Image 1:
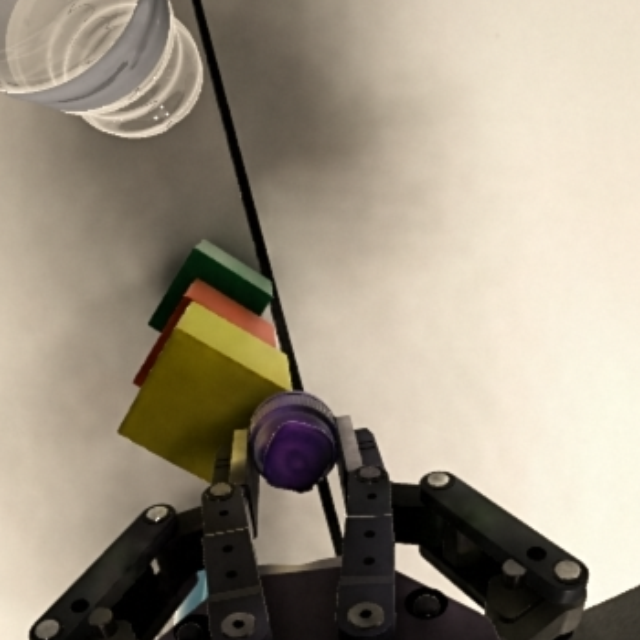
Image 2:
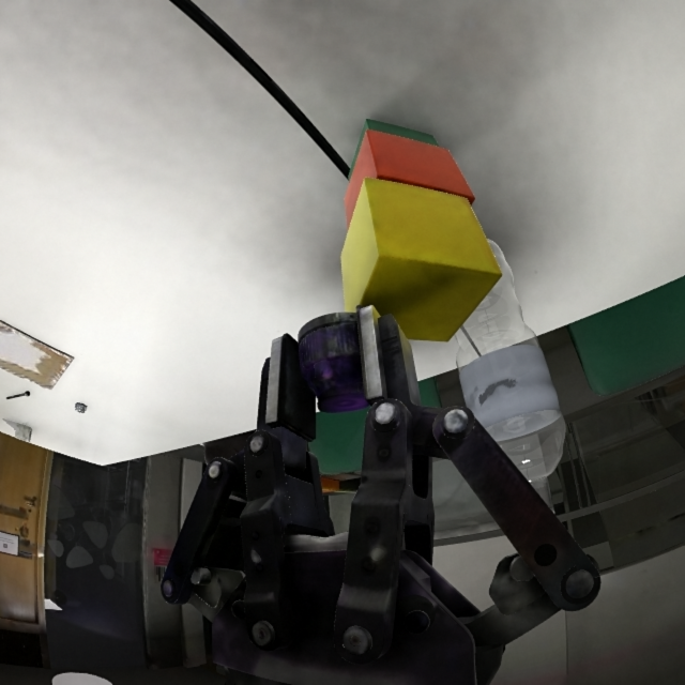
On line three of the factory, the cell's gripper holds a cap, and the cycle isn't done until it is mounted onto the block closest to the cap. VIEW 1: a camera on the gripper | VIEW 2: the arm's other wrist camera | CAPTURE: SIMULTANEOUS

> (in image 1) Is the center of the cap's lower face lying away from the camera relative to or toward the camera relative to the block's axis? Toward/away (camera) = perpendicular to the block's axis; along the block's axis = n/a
away
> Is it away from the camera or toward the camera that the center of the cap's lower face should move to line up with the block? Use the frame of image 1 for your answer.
toward
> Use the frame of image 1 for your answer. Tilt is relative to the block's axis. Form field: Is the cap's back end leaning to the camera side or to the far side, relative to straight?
The back end leans 4.3° to the camera side.
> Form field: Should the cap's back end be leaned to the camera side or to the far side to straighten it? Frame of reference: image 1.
The back end should be leaned 4.3° to the far side.
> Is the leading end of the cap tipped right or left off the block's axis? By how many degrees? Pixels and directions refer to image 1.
right, 1.8°
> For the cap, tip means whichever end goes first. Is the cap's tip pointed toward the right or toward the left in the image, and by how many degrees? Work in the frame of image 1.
Toward the right, 1.8°
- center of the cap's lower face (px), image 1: (293,431)
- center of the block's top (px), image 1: (201,415)
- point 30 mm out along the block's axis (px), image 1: (192,450)
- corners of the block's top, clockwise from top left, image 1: (175,325), (294,394), (227,494), (115,433)
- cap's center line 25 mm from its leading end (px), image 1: (295,457)
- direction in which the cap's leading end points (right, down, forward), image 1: [-0.02, -0.16, 0.99]
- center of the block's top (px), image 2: (421,307)
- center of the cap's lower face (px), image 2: (338,333)
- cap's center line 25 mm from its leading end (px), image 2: (345,393)
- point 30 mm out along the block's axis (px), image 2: (436,376)
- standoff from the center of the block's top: 5.5 mm
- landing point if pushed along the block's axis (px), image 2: (337,321)
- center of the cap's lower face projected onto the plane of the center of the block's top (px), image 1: (292,425)
